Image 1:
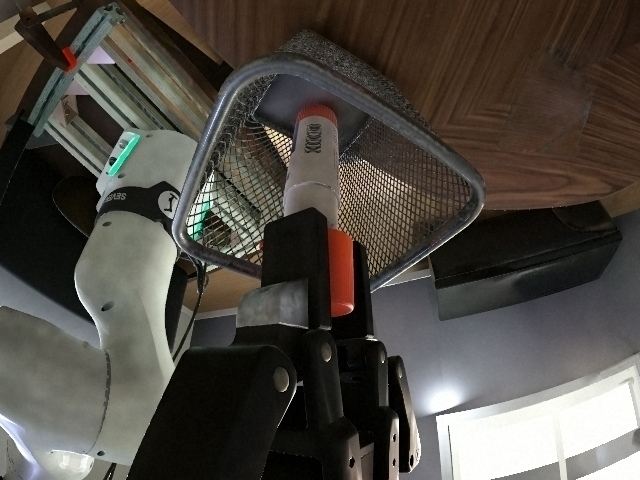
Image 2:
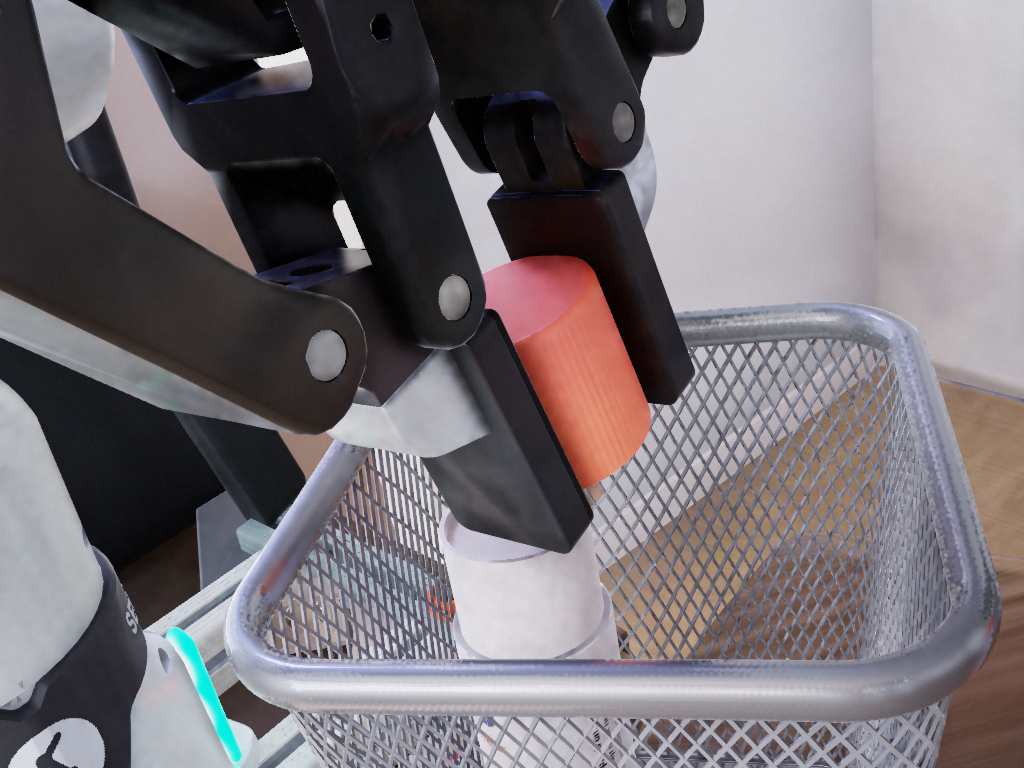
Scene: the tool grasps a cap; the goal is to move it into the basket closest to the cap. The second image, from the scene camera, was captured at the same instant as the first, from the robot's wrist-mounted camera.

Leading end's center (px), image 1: (316, 243)
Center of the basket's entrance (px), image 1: (317, 223)
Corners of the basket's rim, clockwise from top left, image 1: (252, 54), (488, 197), (347, 302), (175, 248)
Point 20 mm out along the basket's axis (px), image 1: (317, 270)
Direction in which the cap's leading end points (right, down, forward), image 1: [0.01, -0.90, 0.44]
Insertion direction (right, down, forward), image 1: [0.00, -0.78, 0.62]
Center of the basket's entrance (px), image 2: (608, 451)
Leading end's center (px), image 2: (566, 440)
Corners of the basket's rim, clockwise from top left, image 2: (411, 337), (887, 304), (977, 663), (220, 657)
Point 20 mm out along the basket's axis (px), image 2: (591, 336)
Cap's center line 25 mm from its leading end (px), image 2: (505, 304)
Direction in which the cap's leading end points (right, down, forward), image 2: [0.37, 0.79, 0.49]
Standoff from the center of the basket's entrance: 4 mm
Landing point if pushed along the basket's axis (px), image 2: (570, 463)
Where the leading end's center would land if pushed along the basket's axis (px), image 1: (316, 234)
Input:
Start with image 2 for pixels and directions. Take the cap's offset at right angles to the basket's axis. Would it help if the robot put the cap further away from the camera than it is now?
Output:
Yes
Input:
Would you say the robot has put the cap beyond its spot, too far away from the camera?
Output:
No
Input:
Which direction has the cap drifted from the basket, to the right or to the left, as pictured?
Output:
It has drifted to the left.
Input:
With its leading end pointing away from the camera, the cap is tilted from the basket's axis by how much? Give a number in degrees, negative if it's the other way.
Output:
+4
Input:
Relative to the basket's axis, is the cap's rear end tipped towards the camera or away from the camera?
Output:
Towards
